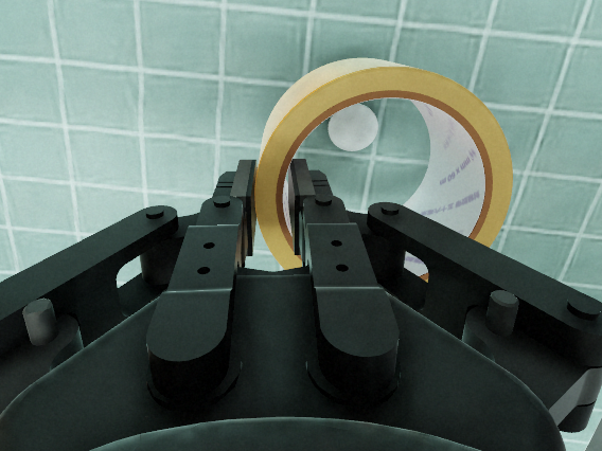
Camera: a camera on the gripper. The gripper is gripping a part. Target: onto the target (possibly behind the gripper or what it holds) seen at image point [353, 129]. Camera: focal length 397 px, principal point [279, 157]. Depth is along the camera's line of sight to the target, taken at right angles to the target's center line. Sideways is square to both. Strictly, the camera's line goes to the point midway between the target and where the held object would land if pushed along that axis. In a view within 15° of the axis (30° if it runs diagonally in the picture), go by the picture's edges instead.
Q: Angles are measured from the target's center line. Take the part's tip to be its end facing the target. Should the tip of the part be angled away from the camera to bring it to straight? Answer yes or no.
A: no
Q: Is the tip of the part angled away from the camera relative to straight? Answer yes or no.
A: yes
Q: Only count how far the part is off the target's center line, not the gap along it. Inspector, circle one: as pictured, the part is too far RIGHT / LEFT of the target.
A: Left
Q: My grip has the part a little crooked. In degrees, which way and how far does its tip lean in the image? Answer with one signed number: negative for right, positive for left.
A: 3.9°
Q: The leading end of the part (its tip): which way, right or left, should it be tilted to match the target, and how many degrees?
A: Right, 3.9°
